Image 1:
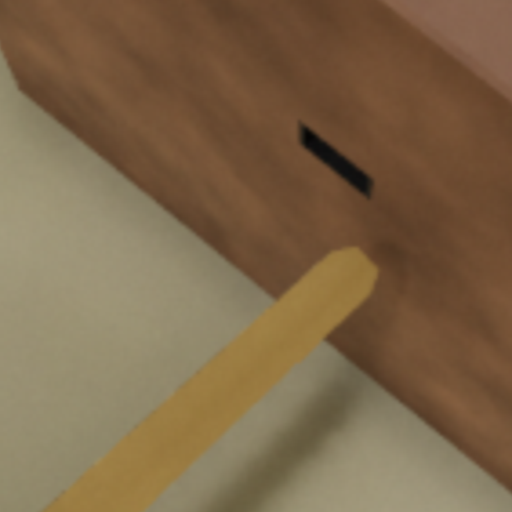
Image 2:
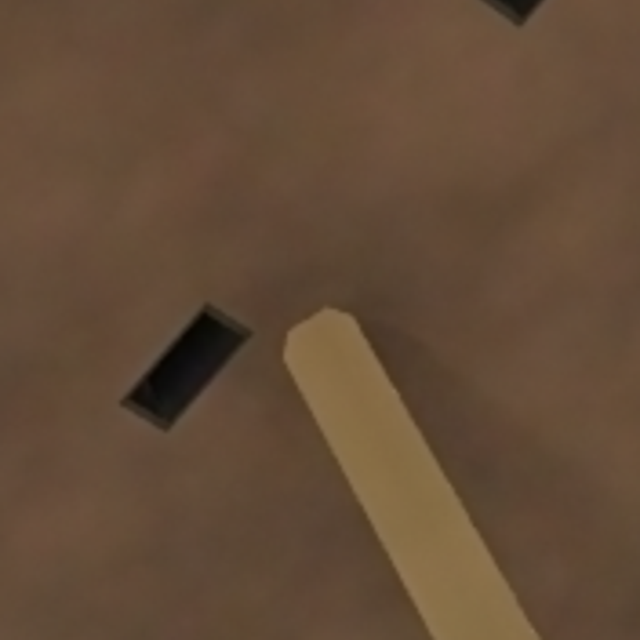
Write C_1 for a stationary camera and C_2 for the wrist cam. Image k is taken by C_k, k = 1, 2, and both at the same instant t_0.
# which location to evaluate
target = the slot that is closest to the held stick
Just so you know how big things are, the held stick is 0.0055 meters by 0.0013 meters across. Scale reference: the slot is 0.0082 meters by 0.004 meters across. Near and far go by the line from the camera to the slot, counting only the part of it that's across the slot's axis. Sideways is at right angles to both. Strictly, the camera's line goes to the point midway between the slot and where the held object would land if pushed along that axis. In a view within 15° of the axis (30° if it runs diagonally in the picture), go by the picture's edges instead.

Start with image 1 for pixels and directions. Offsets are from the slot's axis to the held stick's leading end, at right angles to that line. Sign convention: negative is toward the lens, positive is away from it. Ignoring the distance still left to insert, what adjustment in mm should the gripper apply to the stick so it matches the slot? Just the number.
0.7
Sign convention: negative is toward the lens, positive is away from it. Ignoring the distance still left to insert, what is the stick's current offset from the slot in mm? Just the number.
-0.7
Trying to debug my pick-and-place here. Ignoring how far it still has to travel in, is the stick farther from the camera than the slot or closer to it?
Closer
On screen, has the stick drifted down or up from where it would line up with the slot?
Down
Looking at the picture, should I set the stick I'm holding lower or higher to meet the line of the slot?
higher
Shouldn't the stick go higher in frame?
Yes
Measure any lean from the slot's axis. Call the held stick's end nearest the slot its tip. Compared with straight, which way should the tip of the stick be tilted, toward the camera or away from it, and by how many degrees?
Away from the camera, 2°
